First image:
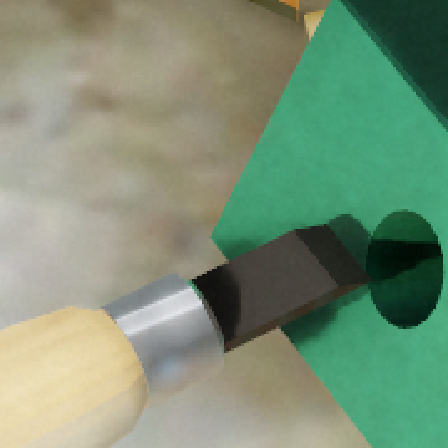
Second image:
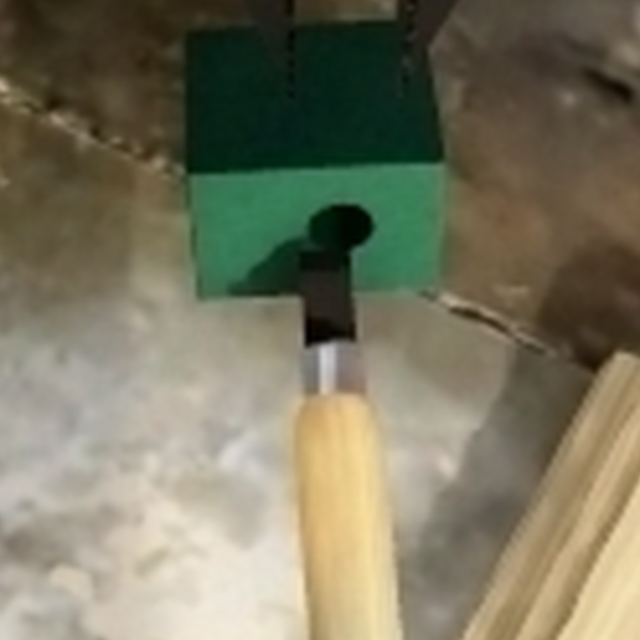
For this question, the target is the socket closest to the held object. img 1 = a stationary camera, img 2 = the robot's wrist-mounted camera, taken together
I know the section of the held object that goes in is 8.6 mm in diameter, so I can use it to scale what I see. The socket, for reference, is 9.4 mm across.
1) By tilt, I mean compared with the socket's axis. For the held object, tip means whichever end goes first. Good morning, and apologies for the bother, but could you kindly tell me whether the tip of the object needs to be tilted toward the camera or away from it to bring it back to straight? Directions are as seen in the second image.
Away
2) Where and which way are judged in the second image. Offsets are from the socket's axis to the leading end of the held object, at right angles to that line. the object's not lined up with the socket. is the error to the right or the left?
to the left
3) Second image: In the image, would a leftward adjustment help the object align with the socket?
No
